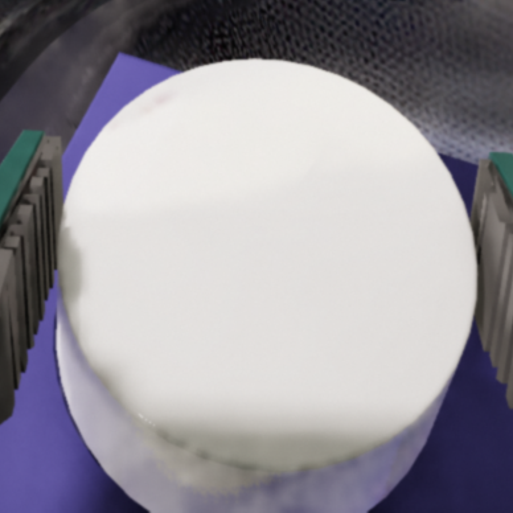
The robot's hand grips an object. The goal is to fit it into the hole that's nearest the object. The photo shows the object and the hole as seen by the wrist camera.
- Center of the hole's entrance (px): (234, 318)
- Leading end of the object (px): (249, 317)
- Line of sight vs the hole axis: 17.8°
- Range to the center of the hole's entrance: 20.5 cm
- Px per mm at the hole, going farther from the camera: 4.4
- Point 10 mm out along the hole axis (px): (234, 303)
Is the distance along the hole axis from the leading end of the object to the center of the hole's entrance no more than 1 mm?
No
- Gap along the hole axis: 16 mm
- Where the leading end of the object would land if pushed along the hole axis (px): (248, 341)
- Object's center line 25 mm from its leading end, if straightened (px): (250, 274)
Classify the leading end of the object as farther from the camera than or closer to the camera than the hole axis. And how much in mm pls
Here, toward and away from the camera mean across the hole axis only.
5 mm closer
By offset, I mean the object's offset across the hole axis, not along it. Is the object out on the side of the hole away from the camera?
No
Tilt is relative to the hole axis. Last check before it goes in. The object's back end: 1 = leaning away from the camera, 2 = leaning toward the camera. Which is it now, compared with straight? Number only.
2
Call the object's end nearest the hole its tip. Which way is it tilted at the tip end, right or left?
left
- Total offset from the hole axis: 6 mm
